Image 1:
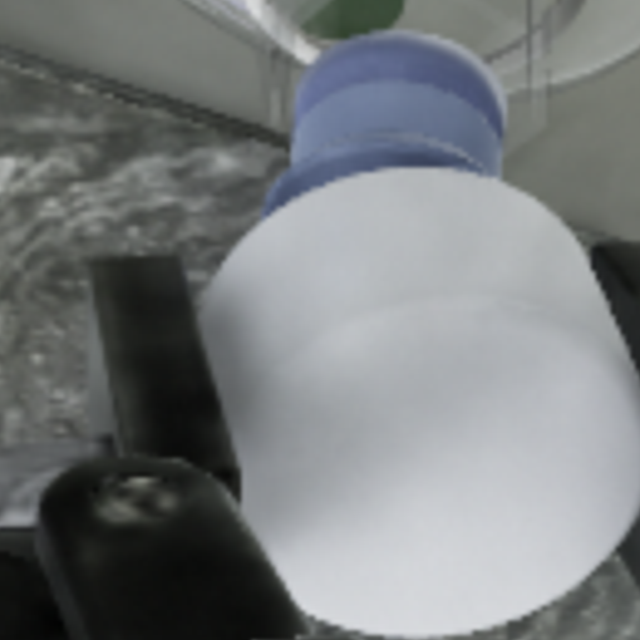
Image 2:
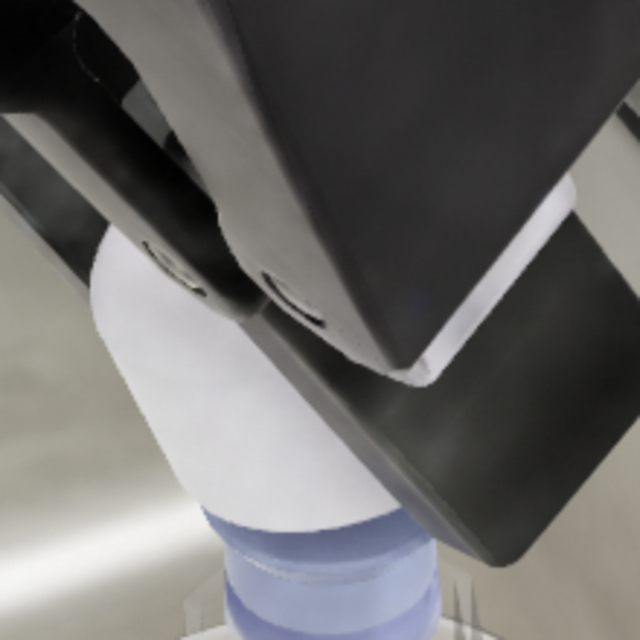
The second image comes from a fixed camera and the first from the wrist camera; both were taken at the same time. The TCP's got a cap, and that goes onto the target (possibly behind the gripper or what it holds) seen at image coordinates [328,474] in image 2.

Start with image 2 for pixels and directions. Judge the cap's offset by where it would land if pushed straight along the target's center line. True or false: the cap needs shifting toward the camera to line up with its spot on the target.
True
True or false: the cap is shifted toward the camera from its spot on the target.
False
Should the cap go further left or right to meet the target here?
left
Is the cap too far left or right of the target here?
right
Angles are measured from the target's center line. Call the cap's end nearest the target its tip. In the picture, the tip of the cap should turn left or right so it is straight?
left
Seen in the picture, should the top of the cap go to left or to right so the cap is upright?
right
